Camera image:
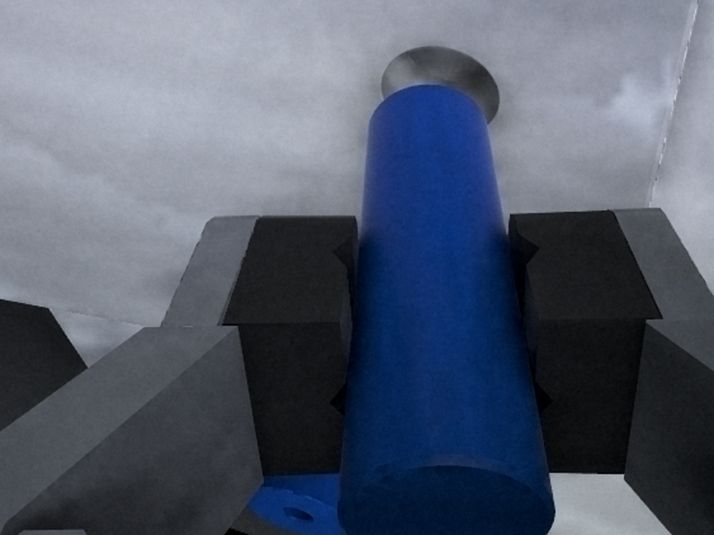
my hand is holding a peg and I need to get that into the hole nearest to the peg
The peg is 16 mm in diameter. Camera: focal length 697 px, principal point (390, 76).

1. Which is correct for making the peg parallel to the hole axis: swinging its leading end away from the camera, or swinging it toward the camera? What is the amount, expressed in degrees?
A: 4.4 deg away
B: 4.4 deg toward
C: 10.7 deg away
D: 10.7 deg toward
D
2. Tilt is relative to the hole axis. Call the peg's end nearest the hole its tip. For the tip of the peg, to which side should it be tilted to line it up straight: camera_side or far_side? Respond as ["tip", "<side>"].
["tip", "camera_side"]
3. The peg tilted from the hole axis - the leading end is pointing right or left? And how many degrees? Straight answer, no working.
10.5 deg left
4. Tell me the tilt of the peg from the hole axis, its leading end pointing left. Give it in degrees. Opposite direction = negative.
10.5
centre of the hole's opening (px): (438, 95)
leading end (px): (427, 133)
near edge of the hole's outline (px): (451, 50)
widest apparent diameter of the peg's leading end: 120 px
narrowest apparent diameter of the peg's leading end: 97 px
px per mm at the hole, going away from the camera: 5.3
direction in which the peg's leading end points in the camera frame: [0.02, -0.51, 0.86]
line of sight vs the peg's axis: 35.6 deg
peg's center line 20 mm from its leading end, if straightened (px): (393, 255)
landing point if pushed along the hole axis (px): (437, 95)
